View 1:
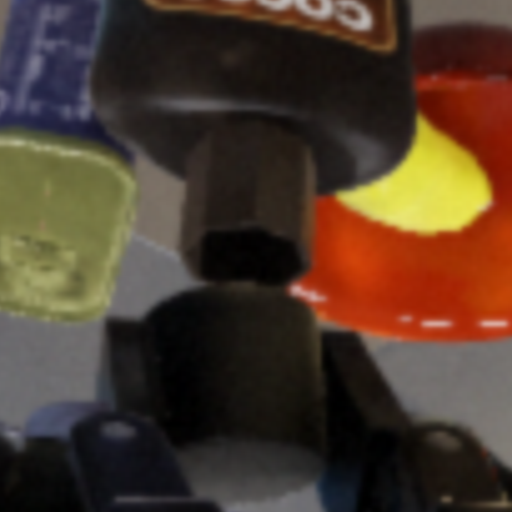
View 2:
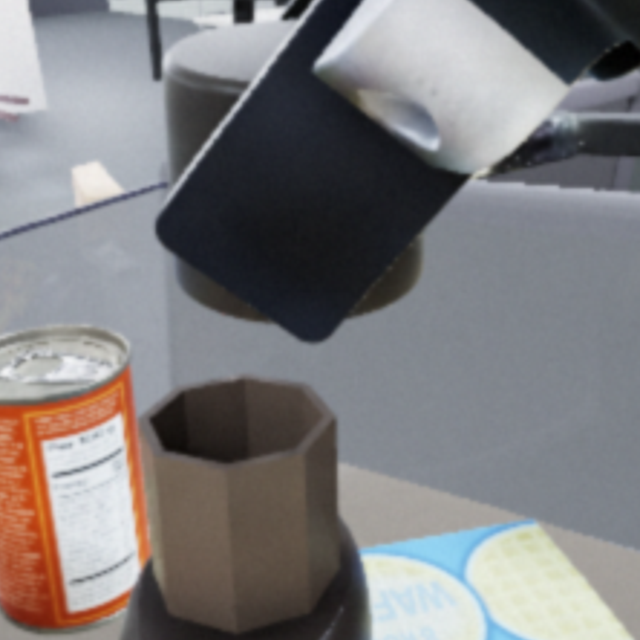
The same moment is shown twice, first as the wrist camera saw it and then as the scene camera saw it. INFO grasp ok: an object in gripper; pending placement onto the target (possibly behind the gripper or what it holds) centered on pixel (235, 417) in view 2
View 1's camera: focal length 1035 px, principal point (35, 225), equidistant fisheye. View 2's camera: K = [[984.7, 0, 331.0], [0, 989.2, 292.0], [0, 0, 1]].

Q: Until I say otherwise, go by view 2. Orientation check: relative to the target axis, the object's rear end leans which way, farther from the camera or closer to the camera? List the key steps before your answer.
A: If it were straight, the object would be seen about 70° from end-on
It's seen about 64° from end-on
Its rear end leans 70 - 64 = 6° closer to the camera, so its leading end points farther from the camera
Final answer: closer

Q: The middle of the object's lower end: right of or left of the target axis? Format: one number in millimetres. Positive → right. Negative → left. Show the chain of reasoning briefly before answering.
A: Leading end at (298, 264), target at (235, 417)
Gap along the axis ≈ 19.3 mm
Pushed straight on, it lands at (305, 404)
Its miss has a component of 70.2 px right
Scale that way ≈ 7.8 px/mm
Offset = 70.2 / 7.8 = 9.0 mm
Final answer: 9.0

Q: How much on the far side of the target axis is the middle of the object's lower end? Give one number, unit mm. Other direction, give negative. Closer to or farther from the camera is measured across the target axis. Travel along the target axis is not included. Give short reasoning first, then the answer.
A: View 2: leading end at (298, 264), target at (235, 417)
View 1: leading end at (227, 328), target at (245, 261)
Let g be the gap along the axis, d the offset away from view 2's camera, and s the offset to the right in view 2
s ≈ 9.0 mm
In view 2 it looks 17.8 mm out along the axis: 0.88 g + 0.48 d - 0.02 s = 17.8
In view 1 it looks -2.1 mm across the axis (right is positive): -1.0 d = -2.1
Solving: g = 19.3 mm, d = 2.1 mm
Final answer: 2.1

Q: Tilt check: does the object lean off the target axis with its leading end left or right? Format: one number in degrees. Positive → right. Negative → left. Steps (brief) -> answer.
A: Leading end at (298, 264)
10 mm back along its center line: (296, 188)
If it were straight, that would be at (295, 185)
The difference has a component of 0.7 px right
At about 8.44 px/mm, that's 0.7 / 8.44 = 0.1 mm
Its rear end leans asin(0.1 / 10) = 1° that way, so its leading end points left
Final answer: -1
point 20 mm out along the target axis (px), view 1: (237, 358)
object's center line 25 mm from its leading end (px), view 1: (232, 469)
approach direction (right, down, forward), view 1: [0.17, -0.82, 0.54]
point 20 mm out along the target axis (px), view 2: (224, 269)
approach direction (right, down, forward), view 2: [0.03, 0.93, 0.37]
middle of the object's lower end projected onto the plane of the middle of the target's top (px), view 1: (236, 233)
